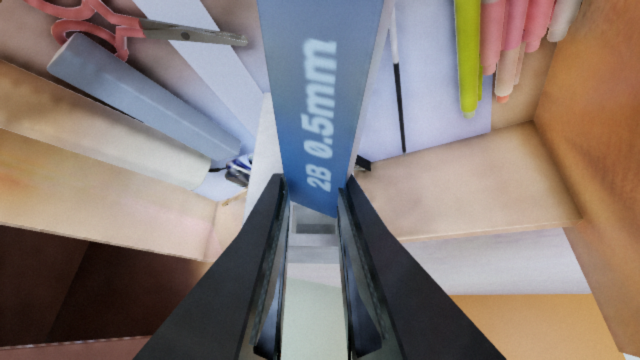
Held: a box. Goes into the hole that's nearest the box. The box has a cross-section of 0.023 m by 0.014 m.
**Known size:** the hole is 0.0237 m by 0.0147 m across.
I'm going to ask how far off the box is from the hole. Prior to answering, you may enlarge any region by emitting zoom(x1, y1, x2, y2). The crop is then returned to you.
zoom(120, 0, 460, 340)
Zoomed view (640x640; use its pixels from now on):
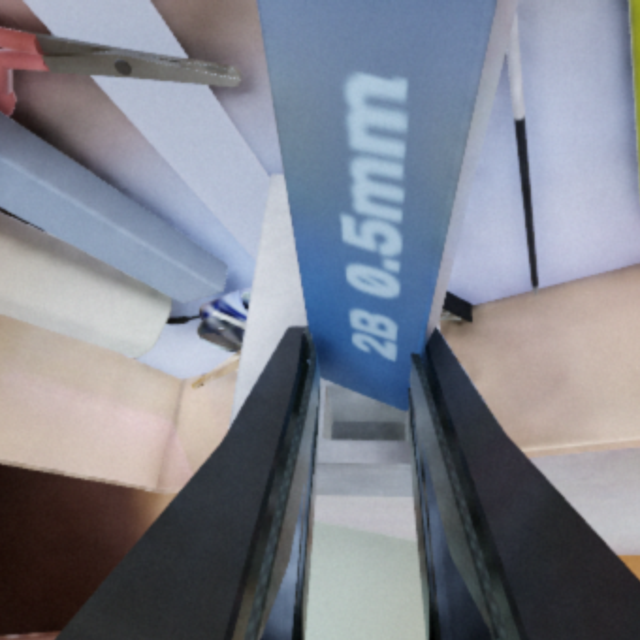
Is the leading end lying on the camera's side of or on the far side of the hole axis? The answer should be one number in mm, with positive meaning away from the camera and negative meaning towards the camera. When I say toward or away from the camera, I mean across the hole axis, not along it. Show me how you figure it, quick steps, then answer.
Leading end at [372, 370], hole at [370, 412]
Gap along the axis ≈ 14.6 mm
Pushed straight in, it lands at [371, 393]
Its miss has a component of 19.3 px away from the camera
Scale that way ≈ 3.67 px/mm
Offset = 19.3 / 3.67 = 5.3 mm
Final answer: 5.3
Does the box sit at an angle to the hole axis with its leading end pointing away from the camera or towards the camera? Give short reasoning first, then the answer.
If it were straight, the box would be seen about 24° from end-on
It's seen about 30° from end-on
Its tail end leans 30 - 24 = 6° away from the camera, so its leading end points towards the camera
Final answer: towards
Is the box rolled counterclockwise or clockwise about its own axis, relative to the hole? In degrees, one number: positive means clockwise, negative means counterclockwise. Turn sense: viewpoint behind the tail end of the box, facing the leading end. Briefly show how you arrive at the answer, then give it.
Across its leading end, its midline runs from [328, 353] to [418, 388]
Matched to the hole, that would run from [323, 369] to [421, 371]
So it's rolled about 22° clockwise
Final answer: 22
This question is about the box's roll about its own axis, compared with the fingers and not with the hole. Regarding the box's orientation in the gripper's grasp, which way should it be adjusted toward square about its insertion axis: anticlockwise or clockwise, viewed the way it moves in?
Anticlockwise
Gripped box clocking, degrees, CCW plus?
-24°
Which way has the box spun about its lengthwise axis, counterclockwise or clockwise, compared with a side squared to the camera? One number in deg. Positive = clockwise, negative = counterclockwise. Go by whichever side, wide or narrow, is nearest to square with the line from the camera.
21
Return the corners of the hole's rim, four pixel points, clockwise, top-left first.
[325, 384], [415, 386], [417, 441], [322, 439]
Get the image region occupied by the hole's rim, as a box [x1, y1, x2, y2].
[322, 384, 417, 441]
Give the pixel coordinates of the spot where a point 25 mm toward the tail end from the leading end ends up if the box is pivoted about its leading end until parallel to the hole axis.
[375, 316]
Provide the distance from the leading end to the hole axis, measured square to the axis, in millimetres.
5.2
